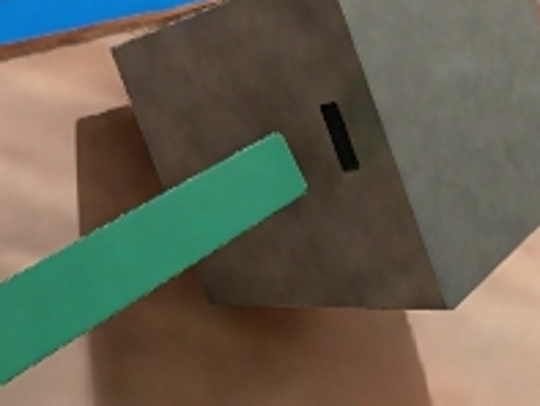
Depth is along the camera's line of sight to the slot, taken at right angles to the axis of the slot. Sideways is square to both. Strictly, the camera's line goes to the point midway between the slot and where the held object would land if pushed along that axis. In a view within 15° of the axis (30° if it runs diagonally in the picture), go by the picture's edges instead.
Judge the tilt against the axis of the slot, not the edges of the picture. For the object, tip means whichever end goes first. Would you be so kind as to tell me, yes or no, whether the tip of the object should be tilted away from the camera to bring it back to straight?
Yes

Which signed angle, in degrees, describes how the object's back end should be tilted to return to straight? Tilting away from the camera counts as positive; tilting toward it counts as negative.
-10°

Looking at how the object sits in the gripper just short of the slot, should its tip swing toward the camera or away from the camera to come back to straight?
Its tip should swing 10° away from the camera.

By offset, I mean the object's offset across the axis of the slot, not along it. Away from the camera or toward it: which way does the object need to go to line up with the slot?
toward

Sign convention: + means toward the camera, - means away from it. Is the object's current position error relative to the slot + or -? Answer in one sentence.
The error is -.

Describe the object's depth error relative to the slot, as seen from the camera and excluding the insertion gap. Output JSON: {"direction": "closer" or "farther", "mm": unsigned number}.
{"direction": "farther", "mm": 2}

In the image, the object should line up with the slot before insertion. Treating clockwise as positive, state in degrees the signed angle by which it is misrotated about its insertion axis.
-11°

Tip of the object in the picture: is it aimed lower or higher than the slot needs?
higher

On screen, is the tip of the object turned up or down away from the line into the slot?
up
